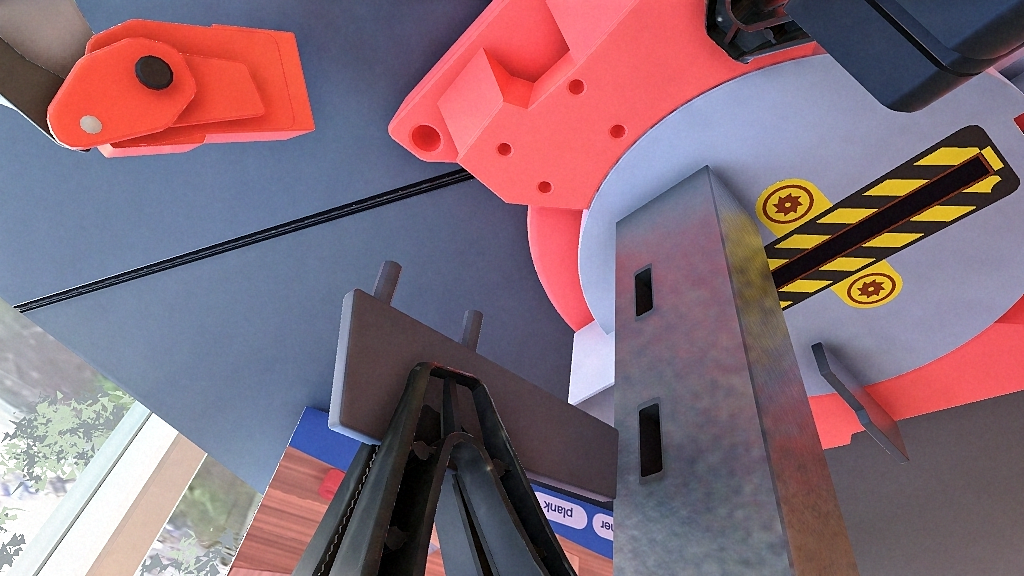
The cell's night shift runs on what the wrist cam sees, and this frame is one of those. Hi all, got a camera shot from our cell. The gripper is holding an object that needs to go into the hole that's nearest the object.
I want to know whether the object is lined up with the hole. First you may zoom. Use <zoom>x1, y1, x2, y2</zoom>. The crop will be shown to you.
<zoom>280, 126, 730, 576</zoom>
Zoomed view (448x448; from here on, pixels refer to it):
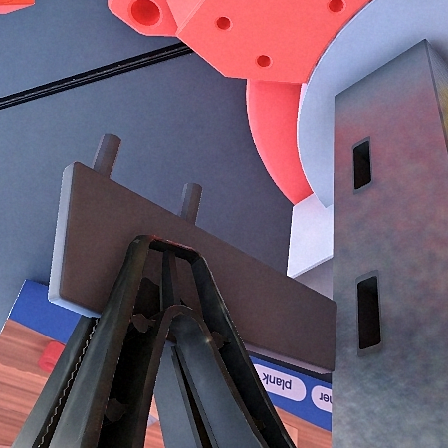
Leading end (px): (330, 338)
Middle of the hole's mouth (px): (368, 311)
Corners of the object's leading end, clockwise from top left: (324, 305), (339, 302), (336, 373), (321, 375)
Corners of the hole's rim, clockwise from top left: (357, 282), (376, 274), (381, 343), (359, 350)
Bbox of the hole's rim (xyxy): [357, 274, 381, 350]
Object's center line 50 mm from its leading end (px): (139, 247)
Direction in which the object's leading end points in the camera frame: [0.74, 0.46, 0.49]
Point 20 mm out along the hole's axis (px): (311, 265)
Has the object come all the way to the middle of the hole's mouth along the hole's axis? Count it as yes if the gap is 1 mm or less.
No
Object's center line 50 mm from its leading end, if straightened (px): (154, 209)
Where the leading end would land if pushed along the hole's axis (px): (347, 350)
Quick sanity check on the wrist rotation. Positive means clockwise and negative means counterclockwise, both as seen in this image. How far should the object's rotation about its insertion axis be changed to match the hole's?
-9.0°
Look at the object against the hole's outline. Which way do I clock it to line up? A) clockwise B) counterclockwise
B
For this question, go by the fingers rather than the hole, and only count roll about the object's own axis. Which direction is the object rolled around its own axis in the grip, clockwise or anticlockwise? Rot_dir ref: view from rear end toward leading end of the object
Clockwise
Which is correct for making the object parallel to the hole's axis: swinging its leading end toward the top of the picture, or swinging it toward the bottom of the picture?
Down
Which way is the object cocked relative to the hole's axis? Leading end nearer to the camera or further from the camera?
Further
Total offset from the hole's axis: 9.8 mm
